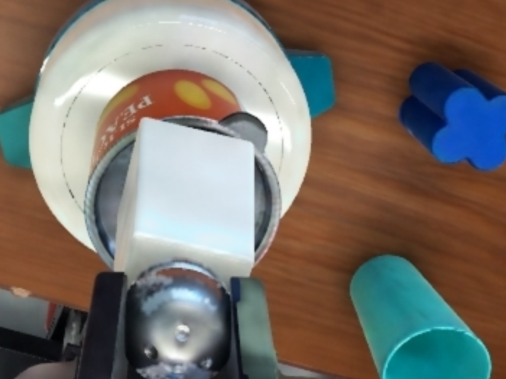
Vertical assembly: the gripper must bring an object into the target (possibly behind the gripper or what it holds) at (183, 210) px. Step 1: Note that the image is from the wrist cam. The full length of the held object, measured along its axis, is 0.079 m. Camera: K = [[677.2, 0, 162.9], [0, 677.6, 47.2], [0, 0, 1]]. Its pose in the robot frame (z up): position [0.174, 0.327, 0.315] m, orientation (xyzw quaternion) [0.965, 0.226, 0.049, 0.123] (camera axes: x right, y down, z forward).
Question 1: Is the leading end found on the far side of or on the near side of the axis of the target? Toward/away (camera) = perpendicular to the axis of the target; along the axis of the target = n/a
Near side
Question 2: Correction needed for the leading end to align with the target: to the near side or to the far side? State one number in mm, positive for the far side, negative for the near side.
14.7
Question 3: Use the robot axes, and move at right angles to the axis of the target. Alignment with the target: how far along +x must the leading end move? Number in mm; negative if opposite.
6.9
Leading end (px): (184, 178)
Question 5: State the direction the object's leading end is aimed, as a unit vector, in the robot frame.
[0.07, 0.05, -1.00]
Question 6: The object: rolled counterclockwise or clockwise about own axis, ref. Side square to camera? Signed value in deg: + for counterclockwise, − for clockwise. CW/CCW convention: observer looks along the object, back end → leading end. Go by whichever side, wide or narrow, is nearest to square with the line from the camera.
-11
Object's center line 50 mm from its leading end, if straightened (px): (198, 271)
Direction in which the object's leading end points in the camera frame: [0.05, -0.27, 0.96]
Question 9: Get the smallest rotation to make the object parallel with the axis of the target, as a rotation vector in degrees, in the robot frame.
[-3, 4, 0]
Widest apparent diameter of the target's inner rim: 177 px
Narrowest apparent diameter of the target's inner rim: 158 px
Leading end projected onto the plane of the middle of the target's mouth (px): (182, 168)
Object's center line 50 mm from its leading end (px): (180, 274)
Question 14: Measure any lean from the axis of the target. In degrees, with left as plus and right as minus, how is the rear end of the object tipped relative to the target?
+5°
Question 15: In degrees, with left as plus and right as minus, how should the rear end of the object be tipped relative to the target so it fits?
-5°
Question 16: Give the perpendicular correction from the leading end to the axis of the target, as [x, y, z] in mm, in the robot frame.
[6.9, -13.1, 0.0]
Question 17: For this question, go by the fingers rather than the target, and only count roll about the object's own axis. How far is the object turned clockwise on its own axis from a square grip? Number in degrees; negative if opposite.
12
